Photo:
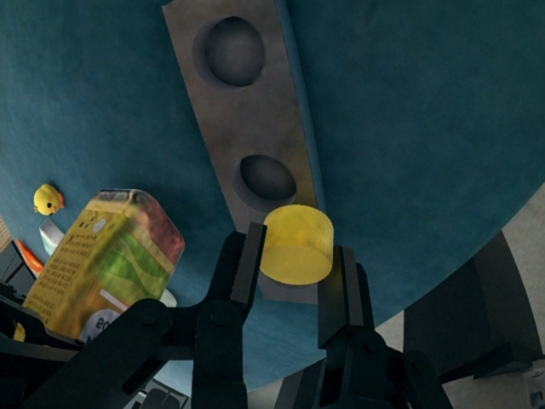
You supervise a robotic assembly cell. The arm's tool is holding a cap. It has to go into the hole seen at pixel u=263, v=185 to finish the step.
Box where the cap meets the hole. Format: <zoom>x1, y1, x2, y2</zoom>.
<zoom>160, 80, 410, 330</zoom>
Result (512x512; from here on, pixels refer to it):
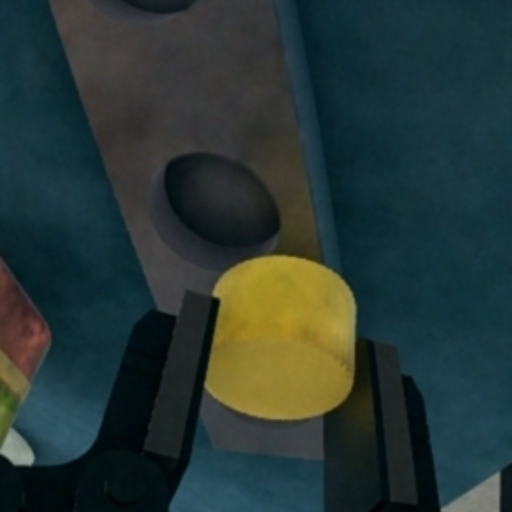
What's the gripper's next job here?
Tilt the cap's rear end 10.9° left and 4.9° closer to the camera, pivoting on its leading end. Move the cap 22.4 mm left and 3.9 mm closer to the camera. Then push it straight in.
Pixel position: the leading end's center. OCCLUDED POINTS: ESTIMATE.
(283, 305)
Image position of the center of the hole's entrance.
(211, 216)
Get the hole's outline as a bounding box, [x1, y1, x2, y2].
[146, 152, 279, 272]
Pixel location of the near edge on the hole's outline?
(233, 159)
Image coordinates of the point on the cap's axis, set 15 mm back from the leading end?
(277, 364)
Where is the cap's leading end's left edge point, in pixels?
(215, 284)
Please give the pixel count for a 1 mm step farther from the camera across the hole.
3.6
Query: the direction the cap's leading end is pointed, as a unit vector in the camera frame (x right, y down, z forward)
[0.15, -0.70, 0.70]
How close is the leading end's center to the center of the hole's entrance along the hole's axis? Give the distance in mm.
12.1 mm
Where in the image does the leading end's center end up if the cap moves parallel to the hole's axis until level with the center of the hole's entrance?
(295, 271)
